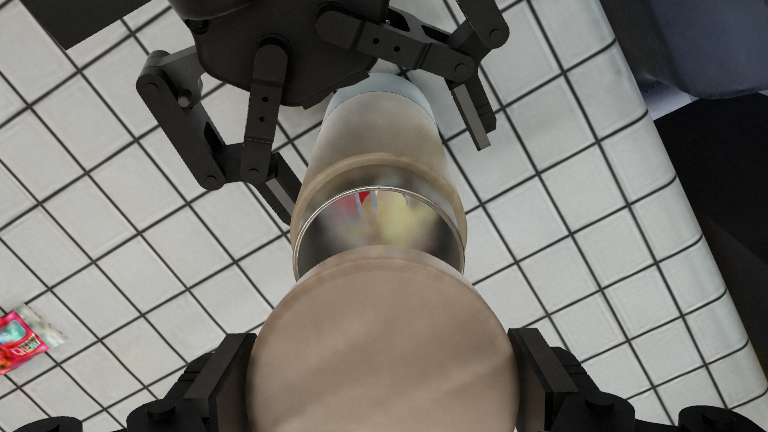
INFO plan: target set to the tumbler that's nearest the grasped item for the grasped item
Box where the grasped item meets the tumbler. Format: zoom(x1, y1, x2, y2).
zoom(210, 42, 600, 432)
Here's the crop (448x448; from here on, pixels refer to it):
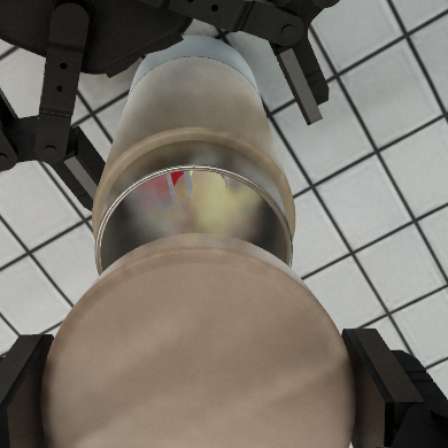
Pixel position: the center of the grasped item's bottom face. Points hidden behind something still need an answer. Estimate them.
(199, 367)
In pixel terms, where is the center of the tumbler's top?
(193, 257)
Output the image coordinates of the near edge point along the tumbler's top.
(193, 163)
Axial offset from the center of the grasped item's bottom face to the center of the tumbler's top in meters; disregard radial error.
0.0400 m
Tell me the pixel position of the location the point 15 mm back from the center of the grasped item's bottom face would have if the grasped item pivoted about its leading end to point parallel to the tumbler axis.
(199, 410)
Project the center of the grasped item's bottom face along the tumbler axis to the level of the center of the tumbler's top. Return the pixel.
(198, 279)
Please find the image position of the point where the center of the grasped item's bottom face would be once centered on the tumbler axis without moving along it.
(193, 340)
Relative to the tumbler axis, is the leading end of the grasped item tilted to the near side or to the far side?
Far side
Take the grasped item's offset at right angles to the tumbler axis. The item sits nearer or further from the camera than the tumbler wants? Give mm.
Further, 7.5 mm.
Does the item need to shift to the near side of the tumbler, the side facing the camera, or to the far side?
near
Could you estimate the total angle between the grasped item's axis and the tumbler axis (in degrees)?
20
